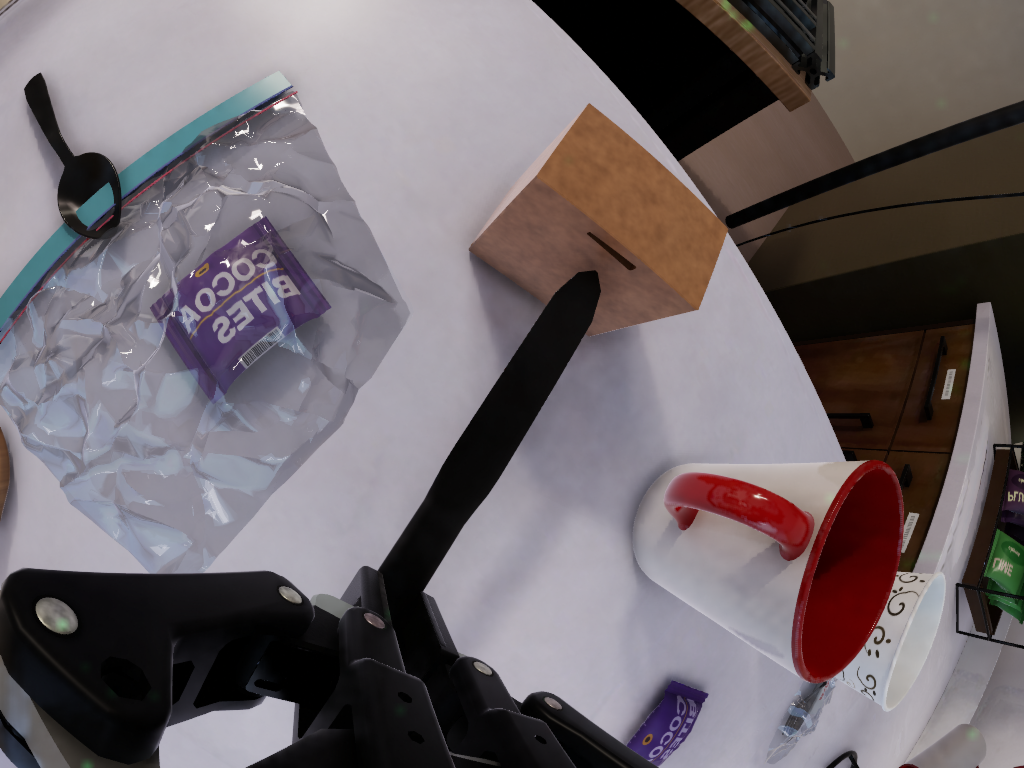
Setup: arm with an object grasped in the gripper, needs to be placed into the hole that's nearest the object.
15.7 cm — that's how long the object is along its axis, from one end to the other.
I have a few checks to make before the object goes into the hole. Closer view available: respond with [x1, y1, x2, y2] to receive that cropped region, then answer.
[480, 190, 700, 410]
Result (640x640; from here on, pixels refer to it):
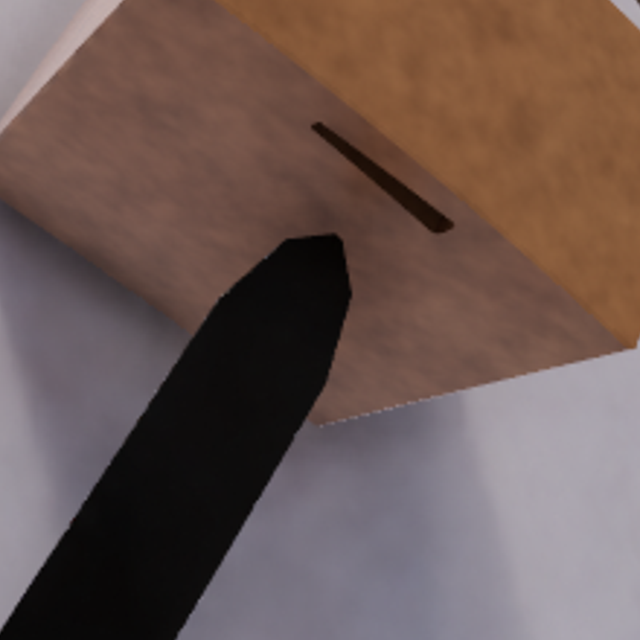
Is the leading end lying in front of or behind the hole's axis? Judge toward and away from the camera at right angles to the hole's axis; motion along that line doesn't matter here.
behind
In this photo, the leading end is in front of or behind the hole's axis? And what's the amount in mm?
10.2 mm behind
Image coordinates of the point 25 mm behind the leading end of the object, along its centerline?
(230, 406)
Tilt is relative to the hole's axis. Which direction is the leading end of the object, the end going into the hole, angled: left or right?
right
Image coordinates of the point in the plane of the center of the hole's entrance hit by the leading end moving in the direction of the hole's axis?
(349, 216)
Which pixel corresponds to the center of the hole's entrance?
(379, 179)
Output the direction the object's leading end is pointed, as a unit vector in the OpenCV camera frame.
[0.53, -0.82, 0.20]
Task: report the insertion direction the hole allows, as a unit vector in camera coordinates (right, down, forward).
[0.48, -0.85, 0.22]
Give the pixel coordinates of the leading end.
(338, 236)
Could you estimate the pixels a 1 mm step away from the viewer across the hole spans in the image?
4.9
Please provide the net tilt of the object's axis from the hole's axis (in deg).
3.6
